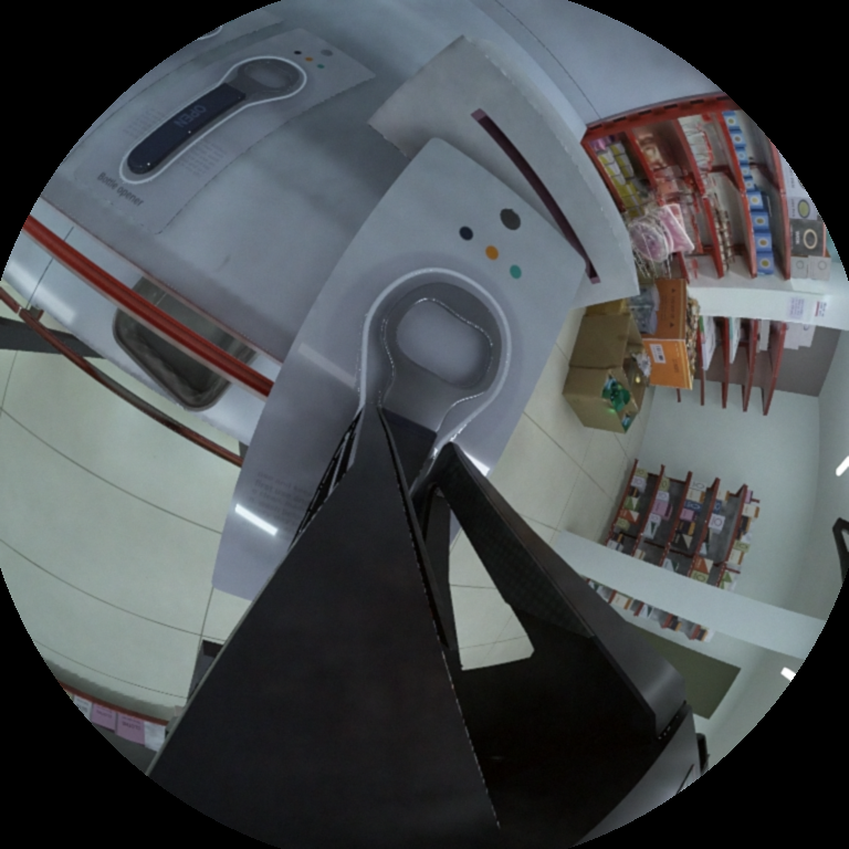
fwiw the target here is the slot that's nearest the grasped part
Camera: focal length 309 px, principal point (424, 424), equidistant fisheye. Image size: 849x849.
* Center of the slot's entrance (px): (549, 202)
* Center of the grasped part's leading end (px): (521, 198)
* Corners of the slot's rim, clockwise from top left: (477, 121), (486, 114), (598, 276), (589, 278)
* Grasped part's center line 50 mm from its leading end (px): (459, 313)
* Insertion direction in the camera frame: [0.34, -0.88, 0.32]
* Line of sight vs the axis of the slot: 25 degrees
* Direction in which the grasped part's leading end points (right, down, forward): [0.45, -0.89, -0.05]
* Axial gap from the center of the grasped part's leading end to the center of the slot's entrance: 5.0 mm
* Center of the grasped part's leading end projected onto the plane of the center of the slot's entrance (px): (522, 193)
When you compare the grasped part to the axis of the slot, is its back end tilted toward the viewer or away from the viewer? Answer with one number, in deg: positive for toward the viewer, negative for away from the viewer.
-20
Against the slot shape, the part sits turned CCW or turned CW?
CCW
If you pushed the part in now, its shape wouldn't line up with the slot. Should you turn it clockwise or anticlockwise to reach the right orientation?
Turn it clockwise.
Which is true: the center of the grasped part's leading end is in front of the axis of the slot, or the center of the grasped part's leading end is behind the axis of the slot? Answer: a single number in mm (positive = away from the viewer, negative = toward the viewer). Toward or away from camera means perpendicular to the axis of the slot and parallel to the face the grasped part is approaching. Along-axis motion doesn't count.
-0.4
